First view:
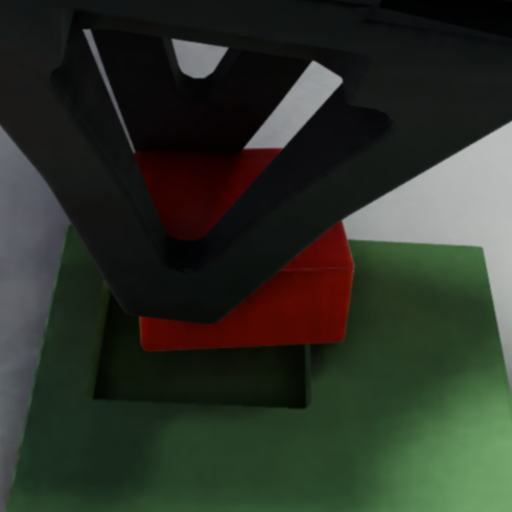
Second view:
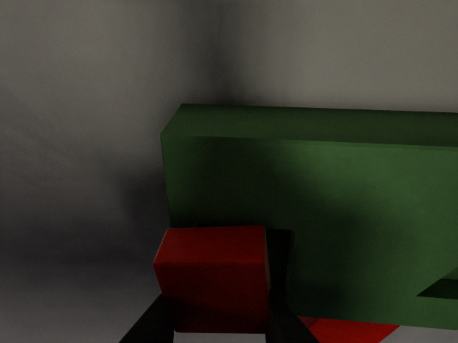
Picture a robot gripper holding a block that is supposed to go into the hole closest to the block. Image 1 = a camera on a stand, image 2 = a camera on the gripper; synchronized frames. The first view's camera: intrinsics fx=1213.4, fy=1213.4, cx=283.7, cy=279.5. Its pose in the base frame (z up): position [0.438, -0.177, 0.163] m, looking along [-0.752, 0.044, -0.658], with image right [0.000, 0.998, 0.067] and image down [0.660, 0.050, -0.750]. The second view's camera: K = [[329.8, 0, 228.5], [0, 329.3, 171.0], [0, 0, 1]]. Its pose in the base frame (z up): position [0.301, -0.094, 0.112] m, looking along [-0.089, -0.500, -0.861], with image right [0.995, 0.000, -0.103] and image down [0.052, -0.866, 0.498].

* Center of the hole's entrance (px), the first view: (203, 325)
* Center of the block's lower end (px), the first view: (234, 281)
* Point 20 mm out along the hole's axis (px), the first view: (207, 228)
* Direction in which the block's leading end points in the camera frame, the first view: [-0.06, 0.75, 0.66]
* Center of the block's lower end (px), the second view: (221, 262)
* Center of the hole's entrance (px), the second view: (241, 264)
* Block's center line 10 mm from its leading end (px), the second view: (217, 286)
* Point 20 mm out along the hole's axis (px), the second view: (236, 314)
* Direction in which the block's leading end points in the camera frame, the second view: [0.10, -0.50, 0.86]
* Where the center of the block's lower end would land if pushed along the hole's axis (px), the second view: (222, 253)
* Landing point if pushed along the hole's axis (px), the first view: (233, 299)
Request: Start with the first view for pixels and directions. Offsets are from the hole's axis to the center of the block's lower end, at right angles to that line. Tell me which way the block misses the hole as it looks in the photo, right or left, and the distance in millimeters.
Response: Right, 4.6 millimeters
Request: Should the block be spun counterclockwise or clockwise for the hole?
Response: Clockwise
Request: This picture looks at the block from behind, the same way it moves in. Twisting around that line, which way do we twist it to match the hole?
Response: Clockwise.
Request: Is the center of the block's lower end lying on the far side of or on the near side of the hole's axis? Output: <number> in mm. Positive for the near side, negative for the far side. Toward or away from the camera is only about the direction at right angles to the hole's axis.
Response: -6.5
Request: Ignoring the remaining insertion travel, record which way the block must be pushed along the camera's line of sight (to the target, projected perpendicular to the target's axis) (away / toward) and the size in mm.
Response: Toward, 6.5 mm
